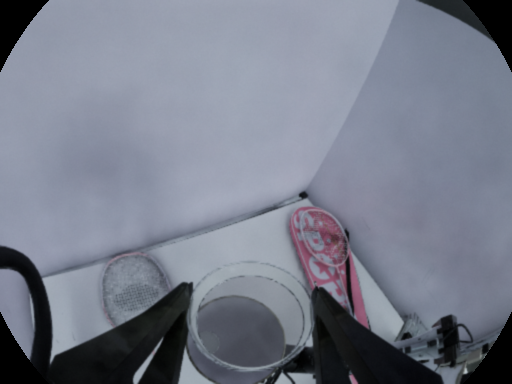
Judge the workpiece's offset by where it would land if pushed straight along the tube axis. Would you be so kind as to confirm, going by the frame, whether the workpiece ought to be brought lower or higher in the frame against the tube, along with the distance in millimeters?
Lower, 13.5 mm
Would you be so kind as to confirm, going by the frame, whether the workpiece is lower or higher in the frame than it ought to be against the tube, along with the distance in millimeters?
Higher, 13.5 mm
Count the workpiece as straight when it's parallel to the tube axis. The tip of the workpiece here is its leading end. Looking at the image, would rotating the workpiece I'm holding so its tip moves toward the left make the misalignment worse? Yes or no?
No
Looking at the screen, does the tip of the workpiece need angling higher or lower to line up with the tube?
Higher
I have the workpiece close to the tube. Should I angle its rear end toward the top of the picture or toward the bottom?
Bottom
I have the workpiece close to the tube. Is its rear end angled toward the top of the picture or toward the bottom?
Top
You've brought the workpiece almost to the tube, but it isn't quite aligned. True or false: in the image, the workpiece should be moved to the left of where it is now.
True
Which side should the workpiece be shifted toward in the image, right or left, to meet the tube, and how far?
Left, 3.1 mm
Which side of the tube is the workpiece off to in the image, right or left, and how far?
Right, 3.1 mm
